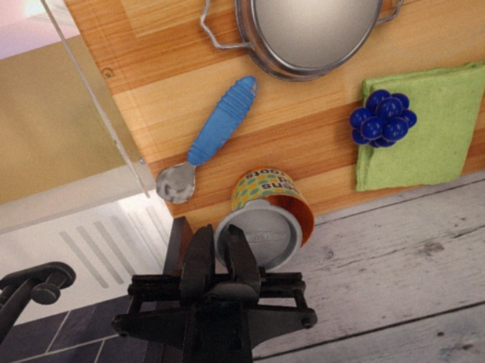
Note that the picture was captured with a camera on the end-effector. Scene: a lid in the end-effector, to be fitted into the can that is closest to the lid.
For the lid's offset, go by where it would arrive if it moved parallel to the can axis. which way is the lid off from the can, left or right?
left
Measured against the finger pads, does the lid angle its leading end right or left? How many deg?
right, 0.2°
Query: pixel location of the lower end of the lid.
x=256, y=237
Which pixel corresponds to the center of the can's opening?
x=275, y=228
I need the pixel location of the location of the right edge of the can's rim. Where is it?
x=313, y=218
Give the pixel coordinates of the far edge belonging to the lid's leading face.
x=264, y=262
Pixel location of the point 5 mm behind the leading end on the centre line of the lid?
x=257, y=241
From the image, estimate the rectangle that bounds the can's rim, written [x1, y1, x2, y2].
[237, 195, 312, 257]
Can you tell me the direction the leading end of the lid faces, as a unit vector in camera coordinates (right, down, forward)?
[-0.08, -0.45, 0.89]
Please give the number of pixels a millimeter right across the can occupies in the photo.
1.3
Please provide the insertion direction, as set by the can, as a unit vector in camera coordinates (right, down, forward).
[-0.09, -0.45, 0.89]
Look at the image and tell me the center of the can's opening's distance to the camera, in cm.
19.8 cm
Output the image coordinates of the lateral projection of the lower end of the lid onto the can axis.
x=278, y=235
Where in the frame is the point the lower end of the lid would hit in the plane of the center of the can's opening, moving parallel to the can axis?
x=254, y=229
